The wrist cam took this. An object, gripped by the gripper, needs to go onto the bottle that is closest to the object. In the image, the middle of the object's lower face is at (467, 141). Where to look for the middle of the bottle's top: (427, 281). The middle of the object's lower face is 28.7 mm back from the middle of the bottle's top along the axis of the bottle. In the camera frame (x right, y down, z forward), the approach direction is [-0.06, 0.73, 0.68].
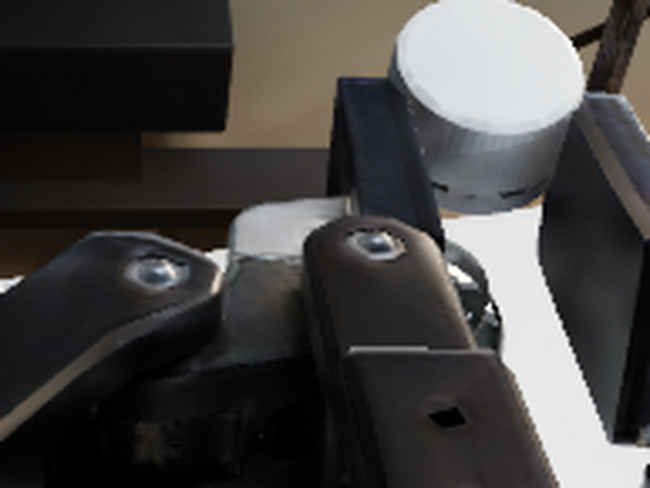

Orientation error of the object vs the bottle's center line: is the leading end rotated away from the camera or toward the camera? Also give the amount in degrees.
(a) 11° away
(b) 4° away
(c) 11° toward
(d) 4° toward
b

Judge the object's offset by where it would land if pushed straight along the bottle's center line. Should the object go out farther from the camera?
Yes

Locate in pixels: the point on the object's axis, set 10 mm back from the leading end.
(483, 84)

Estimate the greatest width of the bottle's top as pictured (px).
127 px

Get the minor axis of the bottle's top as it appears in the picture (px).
95 px

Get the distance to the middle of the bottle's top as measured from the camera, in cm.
20.0 cm

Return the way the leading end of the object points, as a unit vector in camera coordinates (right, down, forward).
[-0.05, 0.68, 0.73]

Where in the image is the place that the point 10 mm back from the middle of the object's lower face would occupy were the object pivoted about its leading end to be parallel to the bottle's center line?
(483, 79)

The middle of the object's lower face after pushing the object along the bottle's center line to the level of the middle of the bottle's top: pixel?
(426, 295)
